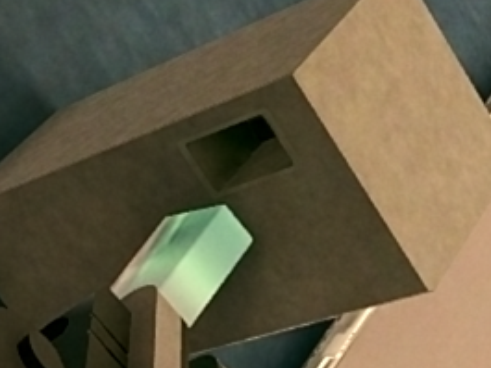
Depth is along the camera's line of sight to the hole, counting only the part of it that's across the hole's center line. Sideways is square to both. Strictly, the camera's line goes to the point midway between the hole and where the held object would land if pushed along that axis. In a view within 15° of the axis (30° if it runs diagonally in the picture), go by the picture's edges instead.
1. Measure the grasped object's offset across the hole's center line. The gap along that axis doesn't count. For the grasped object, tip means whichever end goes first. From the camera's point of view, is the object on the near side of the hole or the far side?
The far side.
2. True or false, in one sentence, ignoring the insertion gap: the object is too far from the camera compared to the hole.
True, it is too far from the camera.
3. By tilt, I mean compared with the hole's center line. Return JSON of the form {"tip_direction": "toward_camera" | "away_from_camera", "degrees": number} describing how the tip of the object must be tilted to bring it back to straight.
{"tip_direction": "away_from_camera", "degrees": 12}
